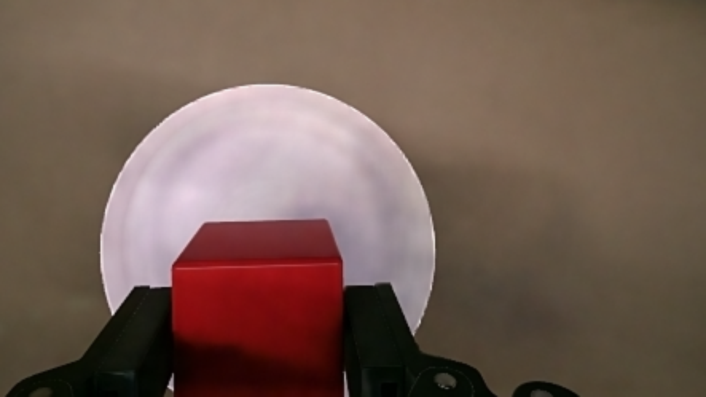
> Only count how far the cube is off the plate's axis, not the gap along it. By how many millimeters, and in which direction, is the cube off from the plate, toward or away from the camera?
11 mm toward the camera

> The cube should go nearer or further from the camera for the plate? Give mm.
Further, 11 mm.

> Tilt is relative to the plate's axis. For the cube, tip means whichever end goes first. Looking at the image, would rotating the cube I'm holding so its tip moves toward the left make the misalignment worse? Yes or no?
Yes

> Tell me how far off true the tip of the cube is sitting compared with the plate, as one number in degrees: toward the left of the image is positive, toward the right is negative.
3°

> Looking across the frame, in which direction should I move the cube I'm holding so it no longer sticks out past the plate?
To the left.
